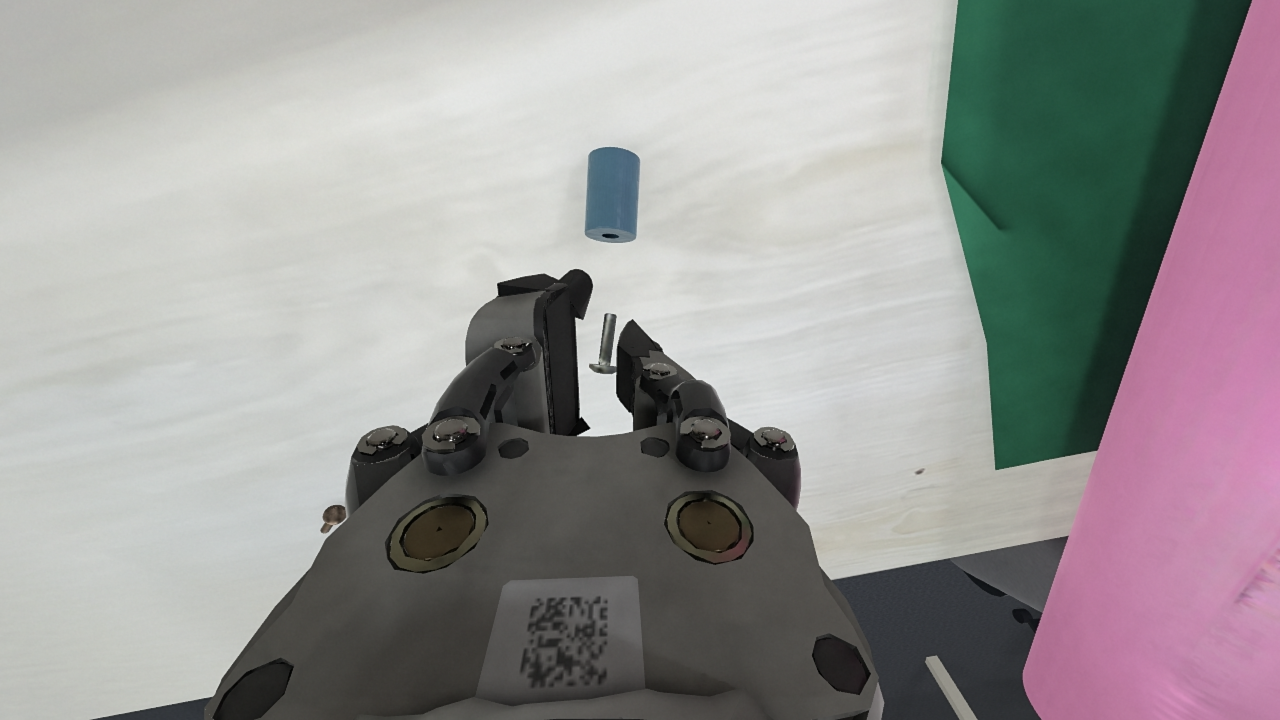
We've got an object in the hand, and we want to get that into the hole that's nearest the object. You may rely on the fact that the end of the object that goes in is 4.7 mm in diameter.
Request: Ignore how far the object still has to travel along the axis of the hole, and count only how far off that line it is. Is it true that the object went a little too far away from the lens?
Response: Yes
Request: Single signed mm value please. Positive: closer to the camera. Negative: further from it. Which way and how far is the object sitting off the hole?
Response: -2.9
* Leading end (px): (610, 313)
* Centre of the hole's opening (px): (610, 236)
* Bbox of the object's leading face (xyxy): [604, 312, 616, 314]
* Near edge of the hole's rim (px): (610, 233)
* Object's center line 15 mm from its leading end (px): (605, 352)
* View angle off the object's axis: 85 degrees
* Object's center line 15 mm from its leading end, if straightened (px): (608, 353)
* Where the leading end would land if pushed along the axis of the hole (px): (614, 238)
